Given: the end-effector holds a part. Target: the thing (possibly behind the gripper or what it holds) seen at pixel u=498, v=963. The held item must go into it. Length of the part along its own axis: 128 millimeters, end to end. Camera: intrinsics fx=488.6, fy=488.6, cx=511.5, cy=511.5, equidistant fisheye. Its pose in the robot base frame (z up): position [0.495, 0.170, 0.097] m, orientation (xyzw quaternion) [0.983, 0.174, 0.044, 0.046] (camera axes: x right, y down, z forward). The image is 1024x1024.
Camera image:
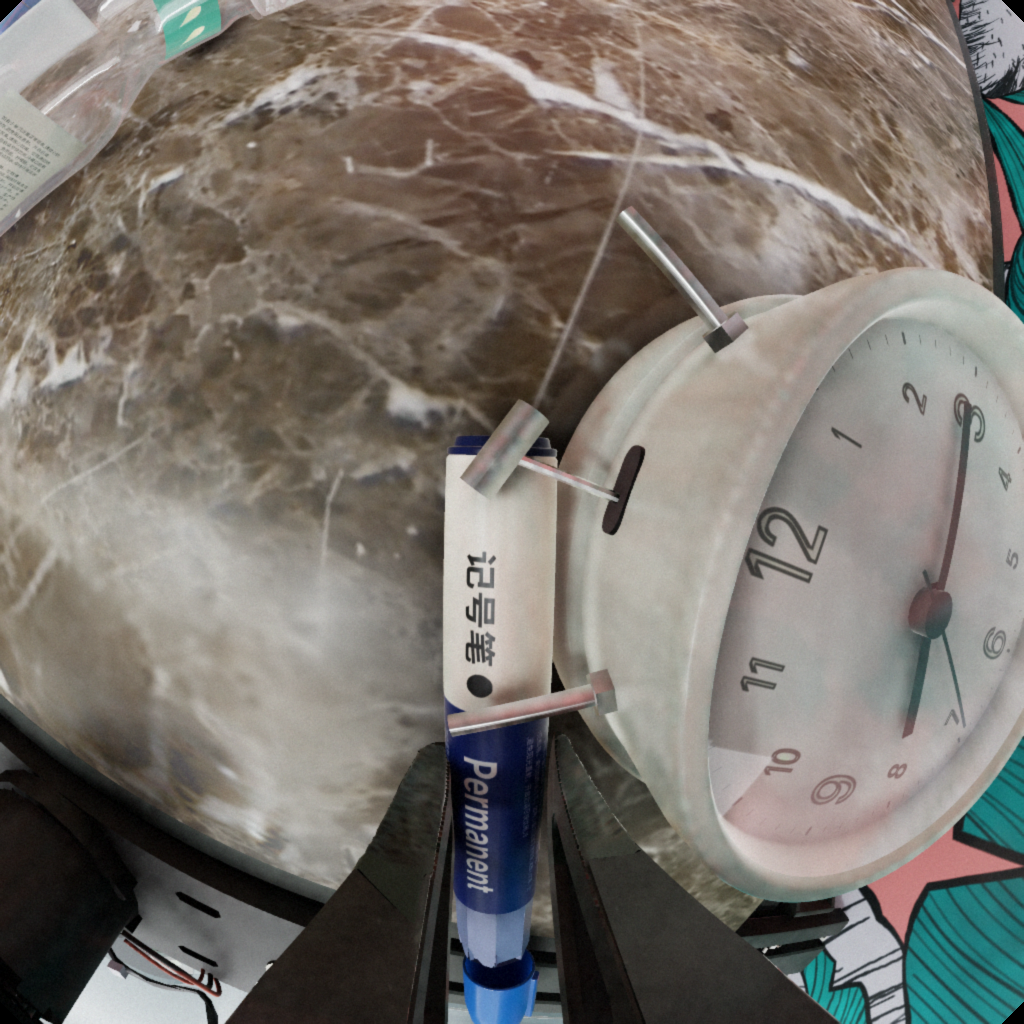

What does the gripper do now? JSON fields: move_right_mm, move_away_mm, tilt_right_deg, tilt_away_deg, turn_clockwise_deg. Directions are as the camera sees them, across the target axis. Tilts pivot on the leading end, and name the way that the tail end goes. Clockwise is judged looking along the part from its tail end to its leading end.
{"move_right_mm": 1.5, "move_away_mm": 1.7, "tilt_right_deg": 1, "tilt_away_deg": 3, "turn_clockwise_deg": 0}
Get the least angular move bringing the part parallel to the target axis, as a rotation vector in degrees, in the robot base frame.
[-3, -1, -1]
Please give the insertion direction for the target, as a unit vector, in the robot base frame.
[0.31, -0.95, 0.04]
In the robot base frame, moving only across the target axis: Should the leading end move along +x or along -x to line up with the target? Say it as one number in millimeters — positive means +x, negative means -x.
1.6
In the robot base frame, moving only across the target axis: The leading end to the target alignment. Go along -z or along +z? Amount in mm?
-z, 1.6 mm
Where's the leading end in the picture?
[494, 942]
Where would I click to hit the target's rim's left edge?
[465, 961]
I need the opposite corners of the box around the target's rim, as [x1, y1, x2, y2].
[465, 940, 532, 988]
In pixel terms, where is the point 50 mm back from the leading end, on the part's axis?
[495, 821]
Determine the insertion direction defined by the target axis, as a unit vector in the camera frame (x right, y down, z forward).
[-0.04, 1.00, 0.06]
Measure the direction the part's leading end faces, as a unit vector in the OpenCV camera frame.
[-0.03, 0.99, 0.12]
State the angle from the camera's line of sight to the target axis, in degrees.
33.5°
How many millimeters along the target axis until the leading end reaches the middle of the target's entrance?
14.2 mm
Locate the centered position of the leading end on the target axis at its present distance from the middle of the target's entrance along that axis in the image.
[500, 937]
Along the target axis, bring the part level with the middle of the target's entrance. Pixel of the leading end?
[493, 967]
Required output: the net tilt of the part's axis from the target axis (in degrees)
3.3°
